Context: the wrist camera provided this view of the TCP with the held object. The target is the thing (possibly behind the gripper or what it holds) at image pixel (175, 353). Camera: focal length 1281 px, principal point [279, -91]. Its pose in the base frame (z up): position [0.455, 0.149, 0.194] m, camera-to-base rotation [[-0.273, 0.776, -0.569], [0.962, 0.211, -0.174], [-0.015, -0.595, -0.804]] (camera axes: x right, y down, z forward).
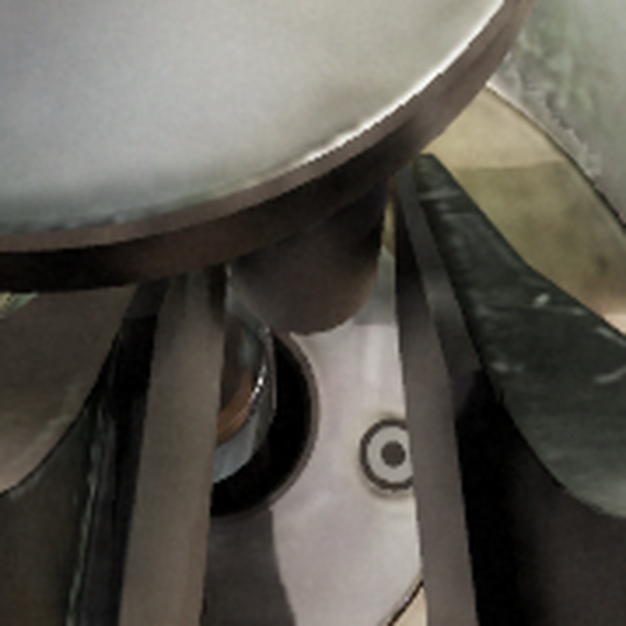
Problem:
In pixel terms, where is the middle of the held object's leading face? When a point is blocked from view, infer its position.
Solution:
[303, 260]
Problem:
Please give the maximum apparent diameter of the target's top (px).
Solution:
201 px
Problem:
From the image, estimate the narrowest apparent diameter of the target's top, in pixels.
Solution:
189 px
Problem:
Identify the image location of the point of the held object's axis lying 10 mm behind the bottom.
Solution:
[302, 235]
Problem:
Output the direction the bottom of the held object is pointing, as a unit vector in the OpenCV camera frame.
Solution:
[0.03, 0.52, 0.85]
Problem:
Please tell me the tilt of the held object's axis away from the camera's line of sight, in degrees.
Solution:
16 degrees
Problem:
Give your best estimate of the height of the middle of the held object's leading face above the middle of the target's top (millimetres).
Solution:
11.0 mm
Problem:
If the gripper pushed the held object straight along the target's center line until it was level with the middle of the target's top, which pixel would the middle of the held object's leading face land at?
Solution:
[303, 292]
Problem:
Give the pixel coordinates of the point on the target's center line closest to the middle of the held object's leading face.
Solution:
[167, 323]
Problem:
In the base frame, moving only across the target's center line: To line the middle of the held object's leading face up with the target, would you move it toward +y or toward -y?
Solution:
-y
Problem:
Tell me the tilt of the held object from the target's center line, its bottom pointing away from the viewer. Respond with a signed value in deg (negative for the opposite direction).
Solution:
5
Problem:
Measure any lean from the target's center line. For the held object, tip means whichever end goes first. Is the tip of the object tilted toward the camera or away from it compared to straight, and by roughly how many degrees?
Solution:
Away from the camera, 5°
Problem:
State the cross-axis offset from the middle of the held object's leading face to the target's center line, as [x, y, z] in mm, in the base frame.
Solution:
[11.6, -13.4, 0.0]
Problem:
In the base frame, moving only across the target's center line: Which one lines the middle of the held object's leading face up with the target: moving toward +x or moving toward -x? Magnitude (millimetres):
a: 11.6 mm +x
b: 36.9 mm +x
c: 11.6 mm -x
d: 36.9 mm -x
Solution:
a
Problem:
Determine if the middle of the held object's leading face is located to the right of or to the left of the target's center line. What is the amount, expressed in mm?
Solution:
right, 16.9 mm
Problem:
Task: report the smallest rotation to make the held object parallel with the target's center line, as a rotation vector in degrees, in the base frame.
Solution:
[1, -5, 0]
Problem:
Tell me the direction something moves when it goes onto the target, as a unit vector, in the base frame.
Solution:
[0.00, 0.00, -1.00]
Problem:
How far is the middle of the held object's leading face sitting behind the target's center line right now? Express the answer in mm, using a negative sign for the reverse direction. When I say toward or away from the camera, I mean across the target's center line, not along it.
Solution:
5.3
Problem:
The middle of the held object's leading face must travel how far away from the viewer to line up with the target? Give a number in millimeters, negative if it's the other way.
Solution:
-5.3
